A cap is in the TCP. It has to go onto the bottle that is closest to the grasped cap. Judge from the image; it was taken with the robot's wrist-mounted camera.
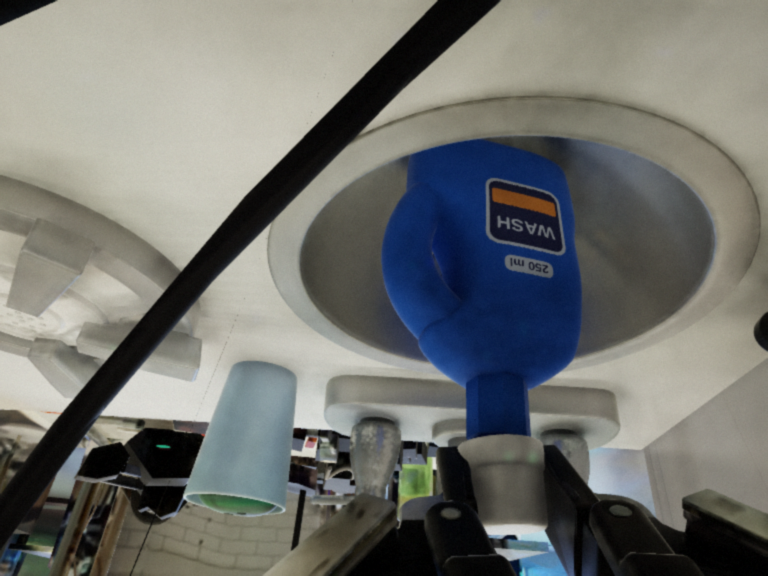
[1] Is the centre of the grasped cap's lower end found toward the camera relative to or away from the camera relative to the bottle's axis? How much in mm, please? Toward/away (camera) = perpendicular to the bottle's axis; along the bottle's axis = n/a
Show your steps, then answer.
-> Leading end at (499, 446), bottle at (498, 440)
Gap along the axis ≈ 3.6 mm
Pushed straight on, it lands at (498, 435)
Its miss has a component of 6.0 px toward the camera
Scale that way ≈ 1.01 px/mm
Offset = 6.0 / 1.01 = 5.9 mm
=> 5.9 mm toward

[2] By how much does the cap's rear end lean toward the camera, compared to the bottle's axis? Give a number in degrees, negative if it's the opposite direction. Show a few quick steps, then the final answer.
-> If it were straight, the cap would be seen about 73° from end-on
It's seen about 74° from end-on
Its rear end leans 74 - 73 = 1° away from the camera, so its leading end points toward the camera
=> -1

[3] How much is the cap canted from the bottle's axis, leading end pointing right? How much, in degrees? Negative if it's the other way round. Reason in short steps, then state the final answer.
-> Leading end at (499, 446)
20 mm back along its center line: (507, 518)
If it were straight, that would be at (502, 518)
The difference has a component of 5.2 px right
At about 3.66 px/mm, that's 5.2 / 3.66 = 1.4 mm
Its rear end leans asin(1.4 / 20) = 4° that way, so its leading end points left
=> -4
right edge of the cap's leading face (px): (542, 444)
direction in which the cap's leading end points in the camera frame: [0.00, -0.84, 0.54]
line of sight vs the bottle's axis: 73°
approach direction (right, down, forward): [0.08, -0.84, 0.54]
